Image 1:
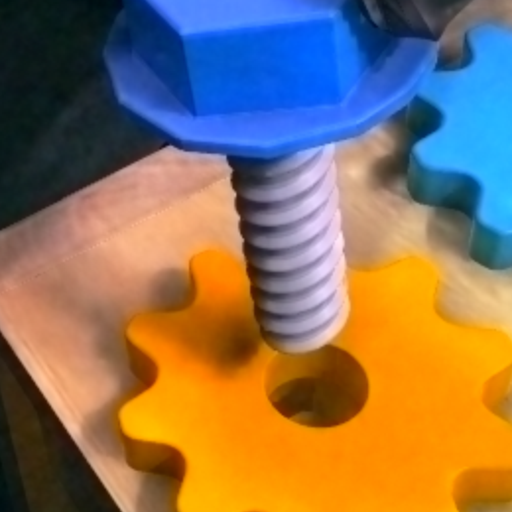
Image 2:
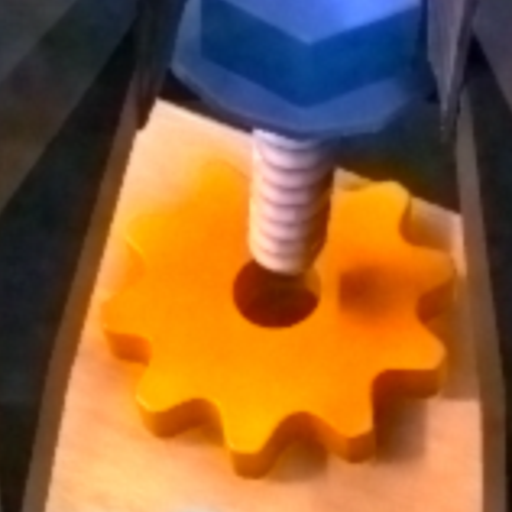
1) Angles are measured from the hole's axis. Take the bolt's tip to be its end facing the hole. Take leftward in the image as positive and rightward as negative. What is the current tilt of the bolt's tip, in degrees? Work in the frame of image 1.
-6°
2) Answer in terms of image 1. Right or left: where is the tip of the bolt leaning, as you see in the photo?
right
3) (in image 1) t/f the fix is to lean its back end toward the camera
true
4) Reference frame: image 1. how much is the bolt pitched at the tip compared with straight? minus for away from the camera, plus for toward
+3°
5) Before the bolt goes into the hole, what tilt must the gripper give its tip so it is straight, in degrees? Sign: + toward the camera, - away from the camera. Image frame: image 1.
-3°
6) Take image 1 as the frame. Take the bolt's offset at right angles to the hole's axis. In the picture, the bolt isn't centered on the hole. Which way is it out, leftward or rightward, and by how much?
Leftward, 2.3 mm
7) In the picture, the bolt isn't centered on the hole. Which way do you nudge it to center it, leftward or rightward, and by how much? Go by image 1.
Rightward, 2.3 mm
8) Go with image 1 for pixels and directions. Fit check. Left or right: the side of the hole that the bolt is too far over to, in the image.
Left
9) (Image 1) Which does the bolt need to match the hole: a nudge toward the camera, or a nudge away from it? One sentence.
It needs a nudge toward the camera.
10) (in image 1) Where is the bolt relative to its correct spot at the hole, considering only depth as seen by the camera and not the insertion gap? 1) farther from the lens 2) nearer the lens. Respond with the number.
1
